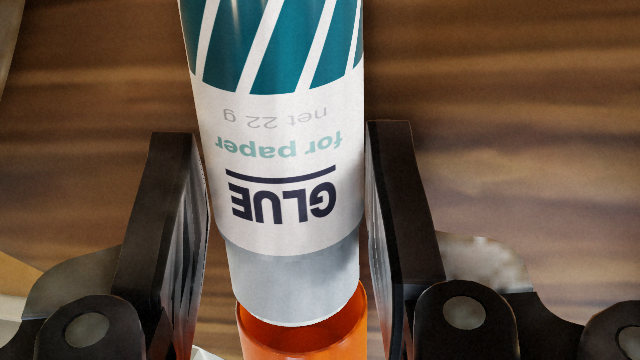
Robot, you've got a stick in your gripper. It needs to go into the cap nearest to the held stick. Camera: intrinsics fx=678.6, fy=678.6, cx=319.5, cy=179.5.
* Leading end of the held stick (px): (296, 286)
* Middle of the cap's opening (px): (300, 302)
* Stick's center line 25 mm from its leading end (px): (286, 181)
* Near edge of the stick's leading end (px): (300, 330)
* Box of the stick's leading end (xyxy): [238, 248, 354, 331]
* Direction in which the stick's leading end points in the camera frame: [0.05, 0.82, 0.58]
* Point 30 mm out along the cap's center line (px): (290, 189)
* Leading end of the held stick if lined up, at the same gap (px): (298, 272)
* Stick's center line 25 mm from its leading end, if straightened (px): (286, 186)
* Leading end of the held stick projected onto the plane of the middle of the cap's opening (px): (299, 316)
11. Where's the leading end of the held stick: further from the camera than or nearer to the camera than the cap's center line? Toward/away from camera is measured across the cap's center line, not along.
Nearer
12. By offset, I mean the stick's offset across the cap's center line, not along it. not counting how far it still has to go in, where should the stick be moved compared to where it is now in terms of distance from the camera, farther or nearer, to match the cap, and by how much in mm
farther, 3.7 mm
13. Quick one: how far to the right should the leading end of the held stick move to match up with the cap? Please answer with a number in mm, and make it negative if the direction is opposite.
0.6
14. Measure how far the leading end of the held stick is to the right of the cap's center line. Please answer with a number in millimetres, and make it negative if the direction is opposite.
-0.6
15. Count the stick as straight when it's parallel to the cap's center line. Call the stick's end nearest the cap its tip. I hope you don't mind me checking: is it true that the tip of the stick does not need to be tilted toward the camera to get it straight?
Yes
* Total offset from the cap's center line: 3.7 mm
